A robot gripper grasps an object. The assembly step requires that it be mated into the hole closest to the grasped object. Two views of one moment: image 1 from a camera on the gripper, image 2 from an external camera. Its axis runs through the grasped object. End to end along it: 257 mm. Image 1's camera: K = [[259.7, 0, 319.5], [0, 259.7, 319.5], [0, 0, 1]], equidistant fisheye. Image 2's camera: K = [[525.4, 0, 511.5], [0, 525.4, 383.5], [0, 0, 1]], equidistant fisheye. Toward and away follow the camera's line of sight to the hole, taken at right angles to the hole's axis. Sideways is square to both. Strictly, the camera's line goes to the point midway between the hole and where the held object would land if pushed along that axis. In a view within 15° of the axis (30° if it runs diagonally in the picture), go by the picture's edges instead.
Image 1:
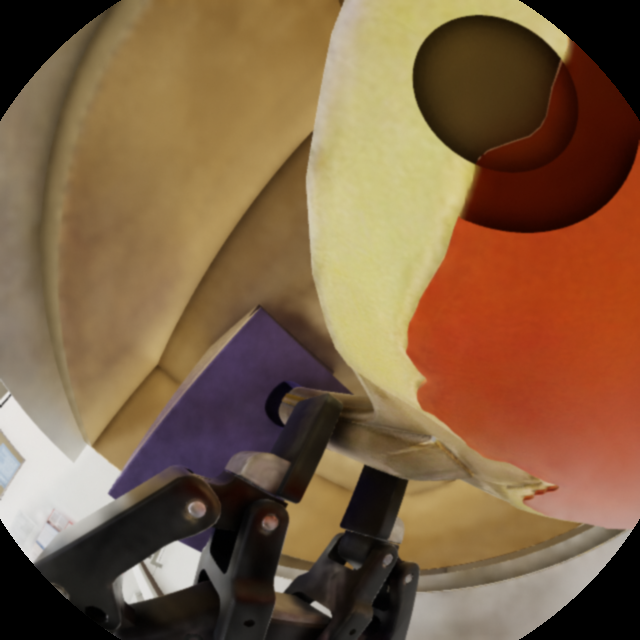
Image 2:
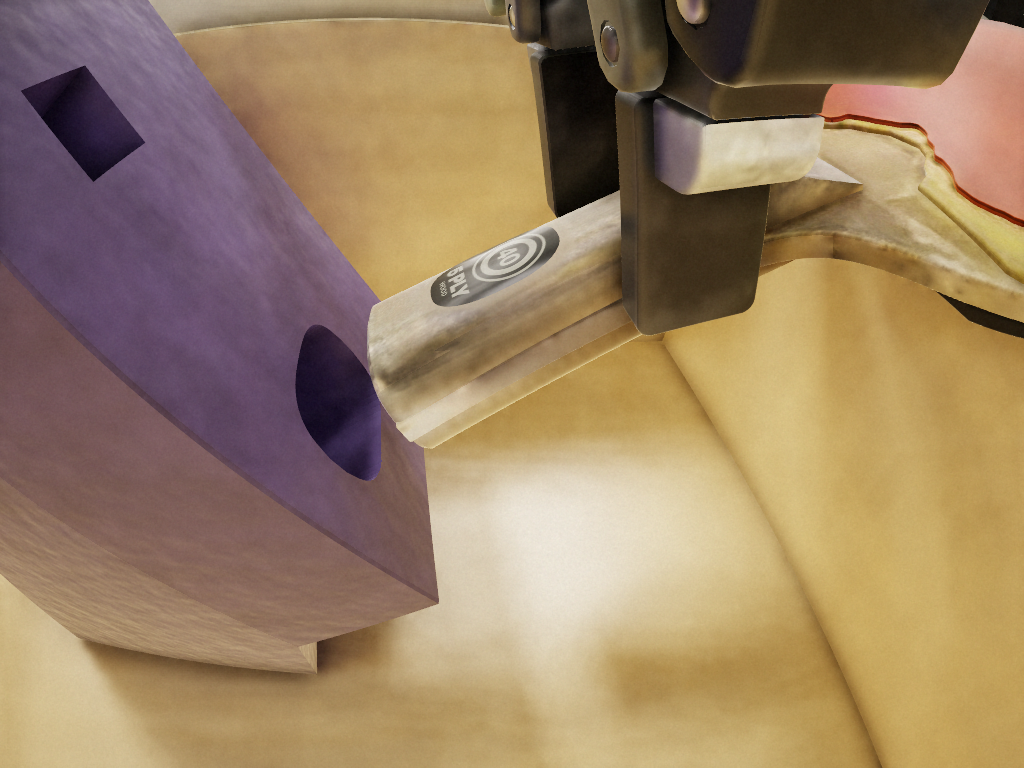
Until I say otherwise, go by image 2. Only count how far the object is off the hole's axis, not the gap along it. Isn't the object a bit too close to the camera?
Yes
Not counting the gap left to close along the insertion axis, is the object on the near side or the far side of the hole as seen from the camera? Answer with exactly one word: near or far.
near
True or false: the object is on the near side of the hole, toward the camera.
True
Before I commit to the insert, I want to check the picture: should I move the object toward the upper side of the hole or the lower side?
Move it toward the upper side in the picture.
